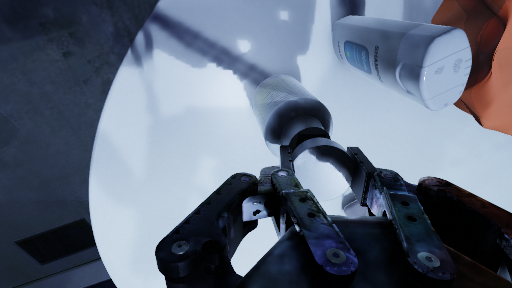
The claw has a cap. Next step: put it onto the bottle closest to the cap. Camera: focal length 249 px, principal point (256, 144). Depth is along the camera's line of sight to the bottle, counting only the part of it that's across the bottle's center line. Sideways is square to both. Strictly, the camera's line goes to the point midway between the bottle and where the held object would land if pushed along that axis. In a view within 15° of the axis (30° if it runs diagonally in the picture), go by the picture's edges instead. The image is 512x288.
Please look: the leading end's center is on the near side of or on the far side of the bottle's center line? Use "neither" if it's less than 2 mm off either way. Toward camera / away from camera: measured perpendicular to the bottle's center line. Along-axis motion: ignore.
far side

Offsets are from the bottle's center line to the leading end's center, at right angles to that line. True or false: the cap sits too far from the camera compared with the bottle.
True

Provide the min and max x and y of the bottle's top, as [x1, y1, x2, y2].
[287, 126, 331, 165]

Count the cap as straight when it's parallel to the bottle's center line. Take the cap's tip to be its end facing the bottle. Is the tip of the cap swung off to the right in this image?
Yes.

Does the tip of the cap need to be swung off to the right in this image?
No.

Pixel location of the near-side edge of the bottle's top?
(299, 131)

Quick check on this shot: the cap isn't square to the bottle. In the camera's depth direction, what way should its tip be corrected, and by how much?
Toward the camera, 14°

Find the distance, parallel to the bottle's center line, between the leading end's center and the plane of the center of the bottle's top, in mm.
14.1 mm

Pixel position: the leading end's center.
(317, 162)

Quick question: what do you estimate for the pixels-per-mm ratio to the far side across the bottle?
1.1

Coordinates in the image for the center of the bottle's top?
(309, 147)

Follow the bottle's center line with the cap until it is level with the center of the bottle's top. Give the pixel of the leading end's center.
(310, 151)
